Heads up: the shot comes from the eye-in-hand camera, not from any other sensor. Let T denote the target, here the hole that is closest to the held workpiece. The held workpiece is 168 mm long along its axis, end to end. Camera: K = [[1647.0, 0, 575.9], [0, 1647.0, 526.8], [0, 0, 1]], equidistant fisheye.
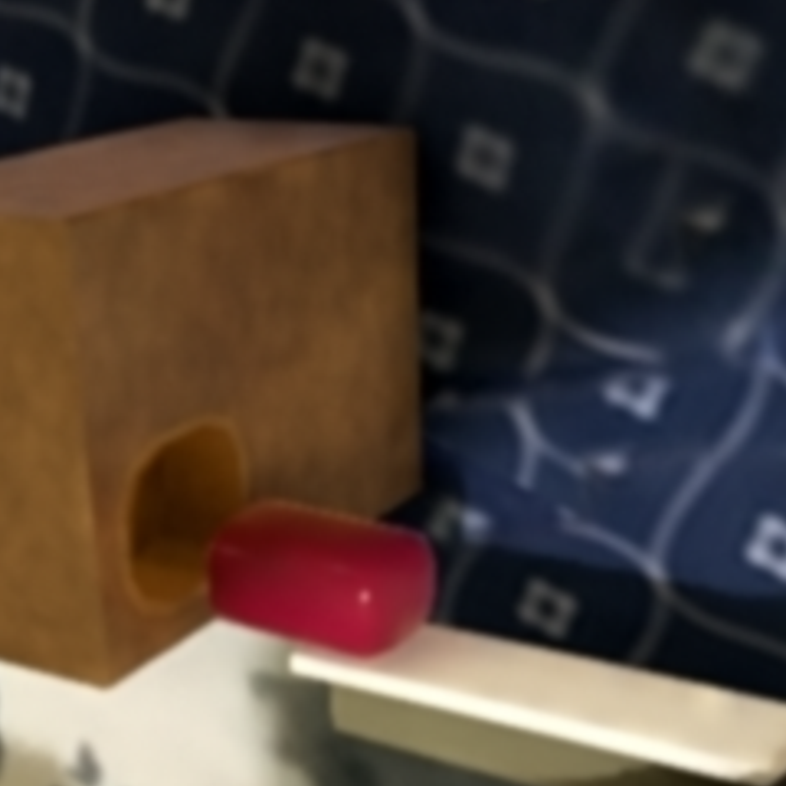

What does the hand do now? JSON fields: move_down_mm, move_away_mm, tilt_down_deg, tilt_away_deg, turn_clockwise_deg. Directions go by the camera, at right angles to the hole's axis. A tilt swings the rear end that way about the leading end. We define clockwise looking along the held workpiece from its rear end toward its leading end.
{"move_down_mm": -3.2, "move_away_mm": -4.3, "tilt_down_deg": -3, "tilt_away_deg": -1, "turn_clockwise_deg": 0}
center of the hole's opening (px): (187, 514)
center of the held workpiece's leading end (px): (236, 556)
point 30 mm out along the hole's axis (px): (448, 562)
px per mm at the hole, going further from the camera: 5.7
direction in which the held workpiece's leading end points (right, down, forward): [-0.91, -0.21, 0.36]

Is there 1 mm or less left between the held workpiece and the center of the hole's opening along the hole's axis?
no
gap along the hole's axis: 4.1 mm
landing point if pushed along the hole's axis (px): (204, 550)
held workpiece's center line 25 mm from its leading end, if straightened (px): (453, 598)
